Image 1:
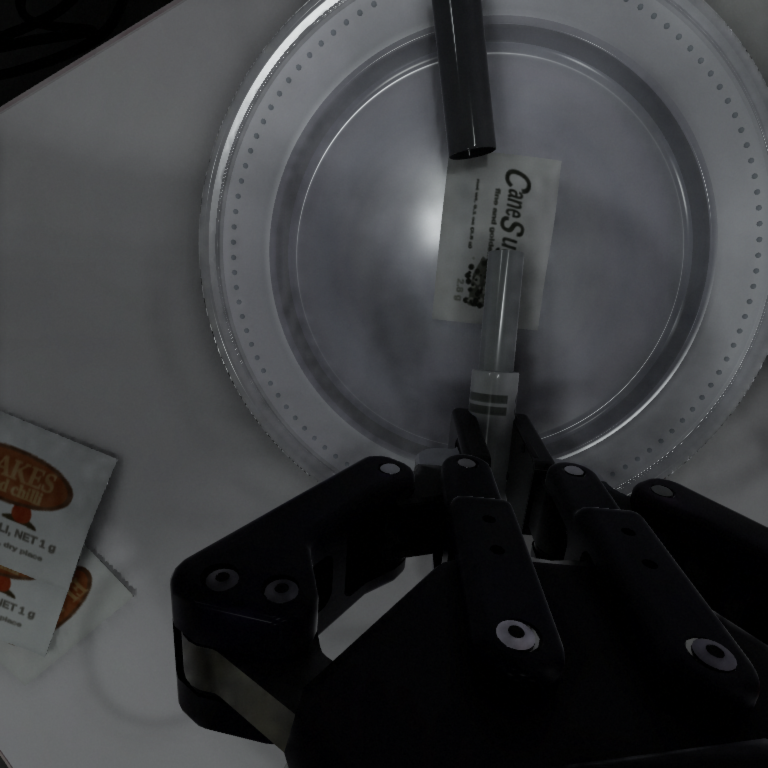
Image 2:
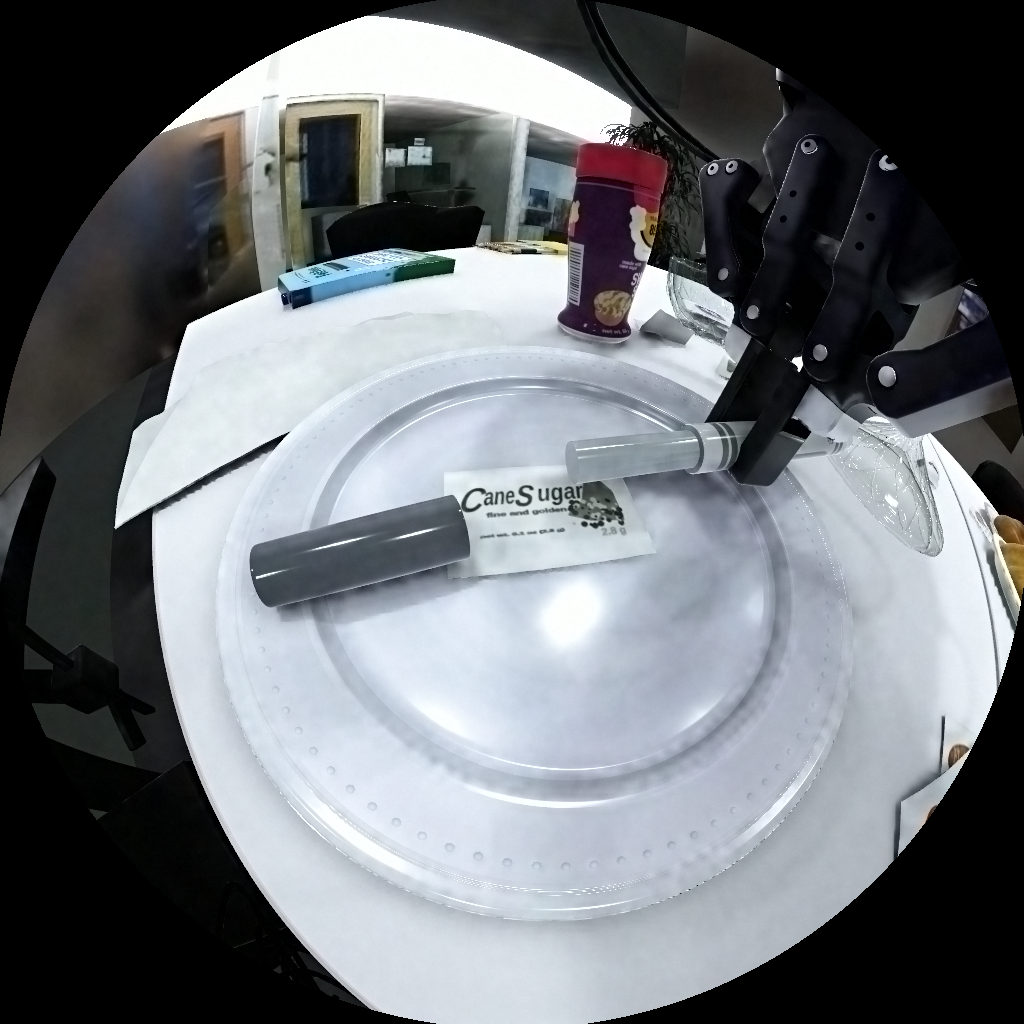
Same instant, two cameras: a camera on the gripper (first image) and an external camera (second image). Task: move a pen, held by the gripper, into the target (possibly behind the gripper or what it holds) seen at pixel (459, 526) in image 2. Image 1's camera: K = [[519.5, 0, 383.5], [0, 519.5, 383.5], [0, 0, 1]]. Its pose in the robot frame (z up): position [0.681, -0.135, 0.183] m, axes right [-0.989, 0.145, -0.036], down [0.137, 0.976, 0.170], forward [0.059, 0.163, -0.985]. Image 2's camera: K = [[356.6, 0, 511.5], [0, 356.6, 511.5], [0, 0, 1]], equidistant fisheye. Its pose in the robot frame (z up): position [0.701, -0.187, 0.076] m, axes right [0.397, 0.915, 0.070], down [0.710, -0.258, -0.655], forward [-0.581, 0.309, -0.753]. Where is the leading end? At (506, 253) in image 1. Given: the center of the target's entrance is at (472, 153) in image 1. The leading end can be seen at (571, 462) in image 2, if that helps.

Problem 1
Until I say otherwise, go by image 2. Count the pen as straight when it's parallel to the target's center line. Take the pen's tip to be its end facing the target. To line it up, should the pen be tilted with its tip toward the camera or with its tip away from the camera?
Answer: Tilt it 14° with its tip toward the camera.

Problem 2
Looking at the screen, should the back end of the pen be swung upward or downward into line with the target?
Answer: upward
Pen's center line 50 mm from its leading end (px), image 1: (491, 415)
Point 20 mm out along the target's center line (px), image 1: (479, 221)
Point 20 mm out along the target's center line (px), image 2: (540, 506)
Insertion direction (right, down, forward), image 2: [-0.91, 0.23, -0.34]
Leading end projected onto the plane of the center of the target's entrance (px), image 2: (451, 488)
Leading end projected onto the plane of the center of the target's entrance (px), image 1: (495, 145)

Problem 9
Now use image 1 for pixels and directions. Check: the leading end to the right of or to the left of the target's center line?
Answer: Right

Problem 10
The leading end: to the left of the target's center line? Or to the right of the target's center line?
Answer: Right

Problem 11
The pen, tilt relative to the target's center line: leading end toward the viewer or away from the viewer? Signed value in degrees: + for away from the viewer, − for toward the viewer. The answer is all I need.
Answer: +9

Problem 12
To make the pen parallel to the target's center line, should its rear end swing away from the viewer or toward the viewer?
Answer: Away
